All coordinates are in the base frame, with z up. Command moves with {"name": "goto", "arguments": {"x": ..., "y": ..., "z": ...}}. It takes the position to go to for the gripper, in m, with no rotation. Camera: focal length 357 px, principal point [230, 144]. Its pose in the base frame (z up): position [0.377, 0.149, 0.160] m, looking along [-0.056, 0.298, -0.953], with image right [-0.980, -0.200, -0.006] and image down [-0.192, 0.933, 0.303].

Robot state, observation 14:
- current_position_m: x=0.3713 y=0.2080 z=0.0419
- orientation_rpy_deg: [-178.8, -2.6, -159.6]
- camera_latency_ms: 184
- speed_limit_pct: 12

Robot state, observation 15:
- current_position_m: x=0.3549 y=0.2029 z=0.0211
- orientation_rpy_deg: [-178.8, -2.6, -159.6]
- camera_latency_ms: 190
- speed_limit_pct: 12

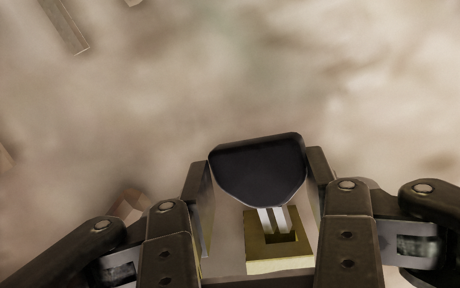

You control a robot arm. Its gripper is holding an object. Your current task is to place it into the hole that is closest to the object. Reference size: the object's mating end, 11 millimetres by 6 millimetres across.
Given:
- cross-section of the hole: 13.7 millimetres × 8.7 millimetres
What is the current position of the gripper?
x=0.3549 y=0.2029 z=0.0211
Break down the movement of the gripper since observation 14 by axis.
x=-0.0164 y=-0.0051 z=-0.0208
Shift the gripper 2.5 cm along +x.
{"name": "goto", "arguments": {"x": 0.3799, "y": 0.2029, "z": 0.0211}}
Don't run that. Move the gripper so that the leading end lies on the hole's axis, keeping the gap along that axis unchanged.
{"name": "goto", "arguments": {"x": 0.3545, "y": 0.2028, "z": 0.0229}}
